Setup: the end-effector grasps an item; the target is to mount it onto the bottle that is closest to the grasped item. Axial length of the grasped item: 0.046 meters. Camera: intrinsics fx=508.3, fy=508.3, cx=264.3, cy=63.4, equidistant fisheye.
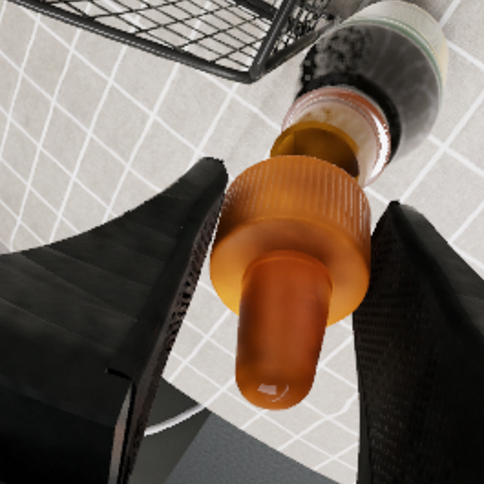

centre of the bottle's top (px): (316,169)
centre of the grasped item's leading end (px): (296,219)
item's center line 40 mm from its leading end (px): (273,369)
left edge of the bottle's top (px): (268,161)
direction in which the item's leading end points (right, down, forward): [0.13, -0.32, 0.94]
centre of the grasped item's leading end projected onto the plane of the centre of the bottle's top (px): (322,178)
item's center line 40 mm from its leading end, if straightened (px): (211,341)

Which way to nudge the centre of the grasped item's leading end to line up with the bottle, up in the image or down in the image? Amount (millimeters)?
up, 2.4 mm

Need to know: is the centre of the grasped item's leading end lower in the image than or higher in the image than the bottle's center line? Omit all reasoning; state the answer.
lower

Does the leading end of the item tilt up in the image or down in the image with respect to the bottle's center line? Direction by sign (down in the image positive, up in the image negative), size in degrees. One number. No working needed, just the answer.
-5.6

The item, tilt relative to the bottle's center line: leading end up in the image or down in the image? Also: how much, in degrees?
up, 5.6 degrees

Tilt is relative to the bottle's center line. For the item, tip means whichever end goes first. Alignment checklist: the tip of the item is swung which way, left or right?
left

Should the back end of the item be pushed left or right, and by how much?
Left, 13.6°
